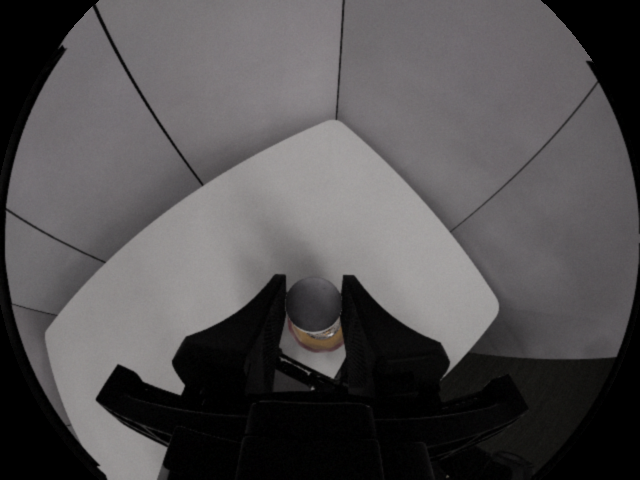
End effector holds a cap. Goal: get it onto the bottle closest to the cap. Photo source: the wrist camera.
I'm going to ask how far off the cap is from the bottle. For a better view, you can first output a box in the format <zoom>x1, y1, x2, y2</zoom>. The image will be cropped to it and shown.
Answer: <zoom>250, 260, 360, 370</zoom>
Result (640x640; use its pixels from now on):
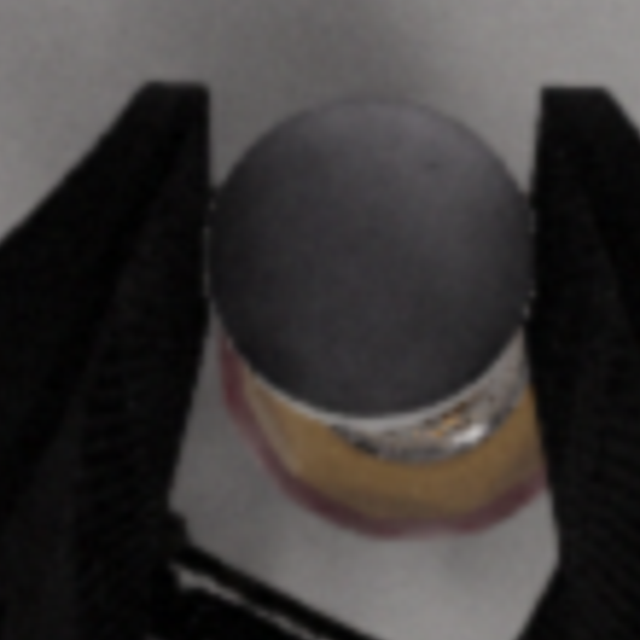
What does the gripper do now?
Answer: Swing the cap's back end 8° toward the bottom of the picture, pivoting on its bottom. Move the cap 4.4 mm right and 5.9 mm toward the bottom of the picture. Then push it straight on.
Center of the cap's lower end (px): [373, 277]
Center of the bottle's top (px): [416, 341]
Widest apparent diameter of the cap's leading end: 307 px
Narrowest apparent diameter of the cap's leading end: 294 px
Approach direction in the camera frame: [0.00, 0.36, 0.93]
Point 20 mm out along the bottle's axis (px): [417, 338]
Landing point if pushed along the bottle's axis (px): [379, 291]
